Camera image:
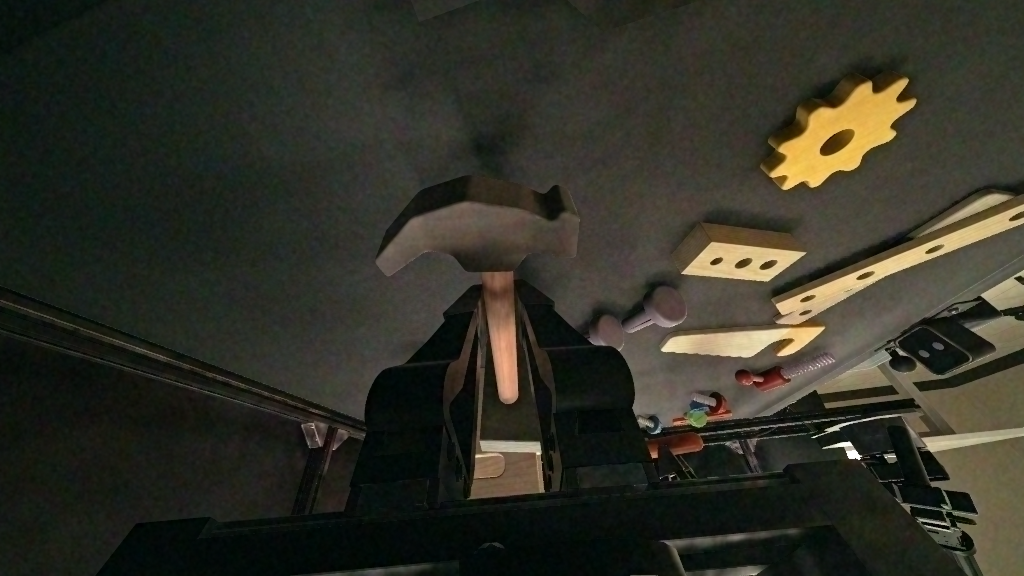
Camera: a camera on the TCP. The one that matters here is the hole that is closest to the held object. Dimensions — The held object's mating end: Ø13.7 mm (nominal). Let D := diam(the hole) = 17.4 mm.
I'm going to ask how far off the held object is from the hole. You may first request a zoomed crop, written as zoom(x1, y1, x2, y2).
zoom(450, 350, 550, 450)
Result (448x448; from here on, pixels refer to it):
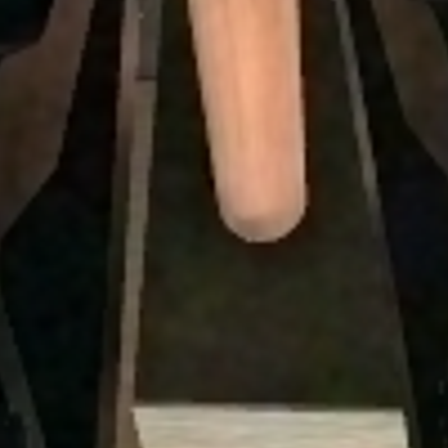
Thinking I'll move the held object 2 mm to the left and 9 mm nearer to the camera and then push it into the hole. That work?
Not yet. That move goes the wrong way. Tilt the held object's tail end 4.4 degrees to the right and 6.4 degrees nearer to the camera, pivoting on its leading end. Shift the held object 2 mm to the left and 9 mm further from the camera. Then guide it straight in.
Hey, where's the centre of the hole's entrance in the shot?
[253, 155]
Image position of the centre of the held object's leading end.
[262, 202]
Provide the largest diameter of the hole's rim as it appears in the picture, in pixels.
108
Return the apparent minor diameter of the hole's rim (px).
105
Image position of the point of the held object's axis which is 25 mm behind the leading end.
[254, 126]
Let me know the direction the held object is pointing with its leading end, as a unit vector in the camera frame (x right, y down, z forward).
[0.03, 0.69, 0.72]
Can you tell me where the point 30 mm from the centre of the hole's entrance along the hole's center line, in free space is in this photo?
[257, 82]
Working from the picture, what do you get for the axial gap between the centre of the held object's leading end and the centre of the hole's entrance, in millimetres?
3
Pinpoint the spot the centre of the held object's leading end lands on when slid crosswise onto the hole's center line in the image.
[253, 148]
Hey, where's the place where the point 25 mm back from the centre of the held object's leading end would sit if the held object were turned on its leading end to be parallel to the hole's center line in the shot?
[267, 145]
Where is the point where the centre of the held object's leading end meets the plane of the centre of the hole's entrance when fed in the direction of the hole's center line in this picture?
[261, 209]
